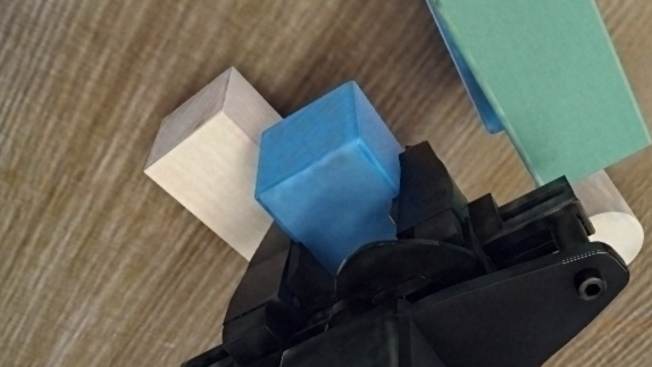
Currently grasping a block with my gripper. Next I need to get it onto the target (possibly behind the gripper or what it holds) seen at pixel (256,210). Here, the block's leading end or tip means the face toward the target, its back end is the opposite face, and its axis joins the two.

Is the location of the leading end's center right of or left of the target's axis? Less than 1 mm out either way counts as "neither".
right
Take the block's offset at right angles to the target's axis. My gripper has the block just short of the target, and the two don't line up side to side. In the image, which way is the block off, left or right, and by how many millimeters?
Right, 32 mm
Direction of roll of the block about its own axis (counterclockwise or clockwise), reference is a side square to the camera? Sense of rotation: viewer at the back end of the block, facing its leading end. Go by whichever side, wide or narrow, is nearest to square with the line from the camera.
counterclockwise
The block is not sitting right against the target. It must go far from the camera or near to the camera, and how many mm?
Far from the camera, by 12 mm.
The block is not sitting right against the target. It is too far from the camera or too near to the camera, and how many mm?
Too near to the camera, by 12 mm.
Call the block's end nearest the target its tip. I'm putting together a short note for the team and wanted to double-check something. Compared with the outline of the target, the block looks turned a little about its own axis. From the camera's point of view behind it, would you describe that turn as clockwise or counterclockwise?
Clockwise
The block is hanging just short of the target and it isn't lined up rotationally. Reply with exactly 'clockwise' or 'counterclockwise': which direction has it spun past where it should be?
clockwise
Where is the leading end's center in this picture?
(367, 182)
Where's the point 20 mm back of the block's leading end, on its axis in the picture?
(371, 229)
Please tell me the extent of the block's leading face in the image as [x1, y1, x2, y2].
[259, 77, 459, 268]
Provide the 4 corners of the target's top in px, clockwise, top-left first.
(138, 170), (222, 111), (359, 246), (283, 292)
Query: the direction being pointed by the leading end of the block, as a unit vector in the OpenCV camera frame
[-0.12, -0.55, 0.83]
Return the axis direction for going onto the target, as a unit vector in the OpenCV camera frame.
[-0.14, -0.52, 0.84]
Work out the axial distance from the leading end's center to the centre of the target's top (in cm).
0.3 cm
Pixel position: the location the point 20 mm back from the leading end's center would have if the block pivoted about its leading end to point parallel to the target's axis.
(372, 227)
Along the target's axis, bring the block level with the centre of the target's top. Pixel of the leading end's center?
(366, 176)
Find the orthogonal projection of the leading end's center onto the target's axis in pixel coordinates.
(255, 217)
